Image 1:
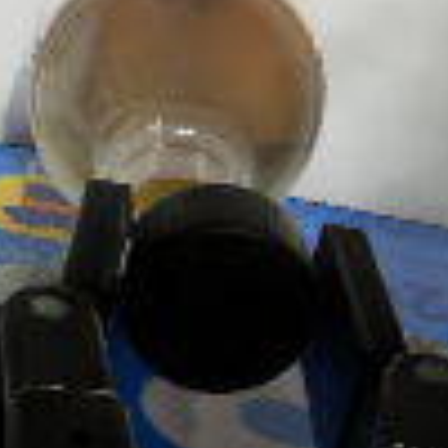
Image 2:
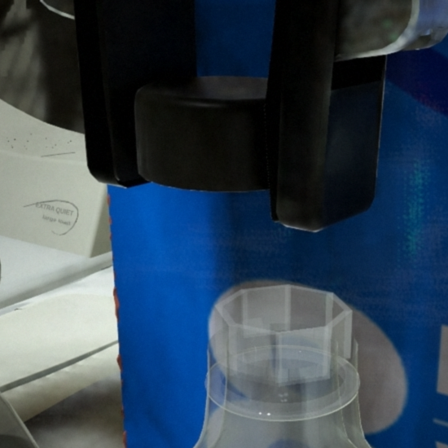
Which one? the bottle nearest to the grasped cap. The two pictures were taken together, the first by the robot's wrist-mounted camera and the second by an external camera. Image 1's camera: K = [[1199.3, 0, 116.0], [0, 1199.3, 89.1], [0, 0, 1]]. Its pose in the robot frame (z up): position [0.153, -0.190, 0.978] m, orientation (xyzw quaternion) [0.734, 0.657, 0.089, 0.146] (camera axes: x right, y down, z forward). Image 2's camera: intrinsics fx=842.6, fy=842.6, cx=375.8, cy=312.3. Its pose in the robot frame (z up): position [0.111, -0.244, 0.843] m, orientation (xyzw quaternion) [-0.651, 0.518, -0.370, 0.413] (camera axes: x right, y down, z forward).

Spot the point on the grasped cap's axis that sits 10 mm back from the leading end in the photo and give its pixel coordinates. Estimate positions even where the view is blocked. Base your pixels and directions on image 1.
(217,301)

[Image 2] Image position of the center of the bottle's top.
(283,307)

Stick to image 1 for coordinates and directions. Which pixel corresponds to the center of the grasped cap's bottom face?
(214,270)

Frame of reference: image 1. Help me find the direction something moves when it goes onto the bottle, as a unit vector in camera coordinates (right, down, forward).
[0.06, -0.33, 0.94]

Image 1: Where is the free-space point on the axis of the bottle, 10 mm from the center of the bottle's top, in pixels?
(171,256)

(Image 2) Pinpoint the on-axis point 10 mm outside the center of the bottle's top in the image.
(284,254)

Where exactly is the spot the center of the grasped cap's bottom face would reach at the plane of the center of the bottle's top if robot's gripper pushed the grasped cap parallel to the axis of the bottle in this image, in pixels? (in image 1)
(212,201)

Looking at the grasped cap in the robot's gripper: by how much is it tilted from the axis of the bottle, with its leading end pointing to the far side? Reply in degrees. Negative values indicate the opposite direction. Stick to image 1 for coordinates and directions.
0

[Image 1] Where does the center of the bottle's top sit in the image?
(172,230)

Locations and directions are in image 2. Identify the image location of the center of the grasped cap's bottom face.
(232,169)

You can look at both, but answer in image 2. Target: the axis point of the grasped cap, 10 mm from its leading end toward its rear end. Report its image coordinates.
(229,108)

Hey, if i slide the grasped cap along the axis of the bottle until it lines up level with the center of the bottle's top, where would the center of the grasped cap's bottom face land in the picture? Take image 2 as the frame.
(233,312)

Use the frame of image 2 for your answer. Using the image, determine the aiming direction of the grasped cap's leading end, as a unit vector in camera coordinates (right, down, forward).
[-0.03, 0.92, 0.38]

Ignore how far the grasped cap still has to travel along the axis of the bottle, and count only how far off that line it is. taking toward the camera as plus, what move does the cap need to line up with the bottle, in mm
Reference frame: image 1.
-5.8 mm

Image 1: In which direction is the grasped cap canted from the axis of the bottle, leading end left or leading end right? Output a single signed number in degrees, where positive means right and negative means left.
-1
